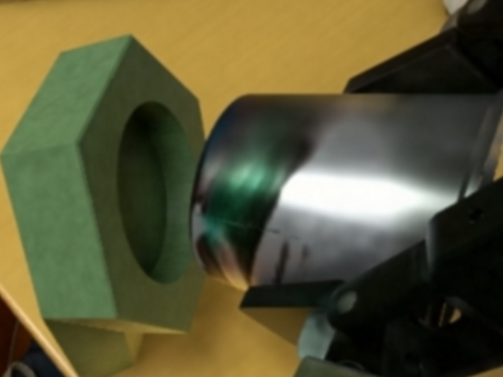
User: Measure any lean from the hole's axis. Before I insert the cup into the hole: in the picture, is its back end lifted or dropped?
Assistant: Dropped
